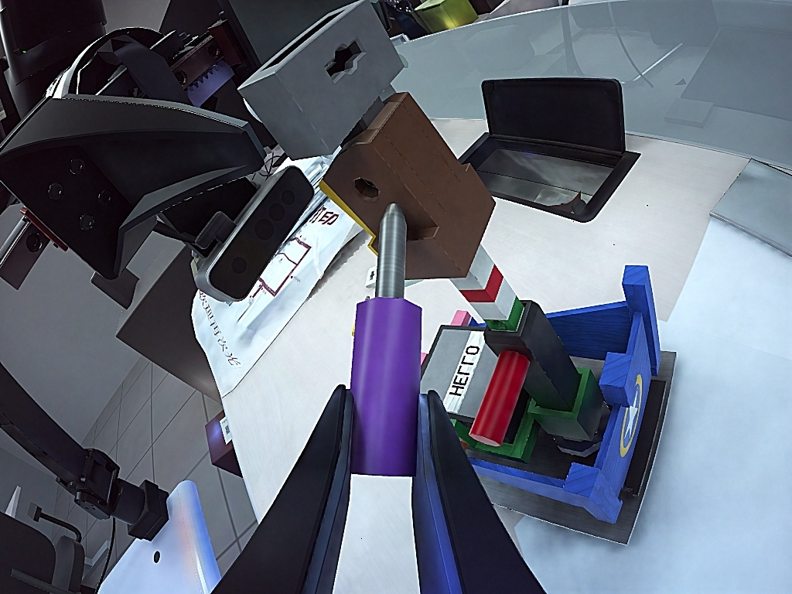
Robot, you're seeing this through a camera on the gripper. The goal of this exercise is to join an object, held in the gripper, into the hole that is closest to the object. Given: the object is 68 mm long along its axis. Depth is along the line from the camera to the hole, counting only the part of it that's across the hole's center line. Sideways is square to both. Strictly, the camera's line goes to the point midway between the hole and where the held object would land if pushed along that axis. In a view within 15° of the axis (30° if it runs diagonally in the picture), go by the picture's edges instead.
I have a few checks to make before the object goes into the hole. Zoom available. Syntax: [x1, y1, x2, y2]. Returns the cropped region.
[320, 130, 500, 310]
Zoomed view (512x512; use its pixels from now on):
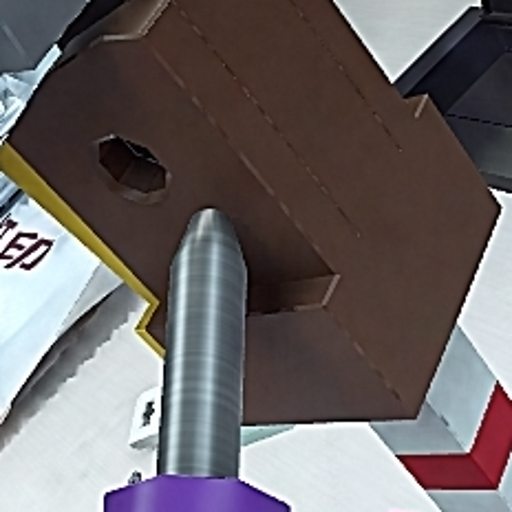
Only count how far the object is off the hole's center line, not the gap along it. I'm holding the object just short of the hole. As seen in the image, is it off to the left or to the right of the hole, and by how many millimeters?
To the right, 9.3 mm
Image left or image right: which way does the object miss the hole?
Image right
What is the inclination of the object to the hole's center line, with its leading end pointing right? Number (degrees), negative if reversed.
-21
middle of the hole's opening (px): (128, 170)
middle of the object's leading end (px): (211, 218)
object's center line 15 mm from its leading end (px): (204, 354)
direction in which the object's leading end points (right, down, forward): [0.04, -0.91, 0.41]
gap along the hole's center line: 2.2 mm
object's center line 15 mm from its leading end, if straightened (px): (141, 339)
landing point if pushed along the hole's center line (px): (221, 202)
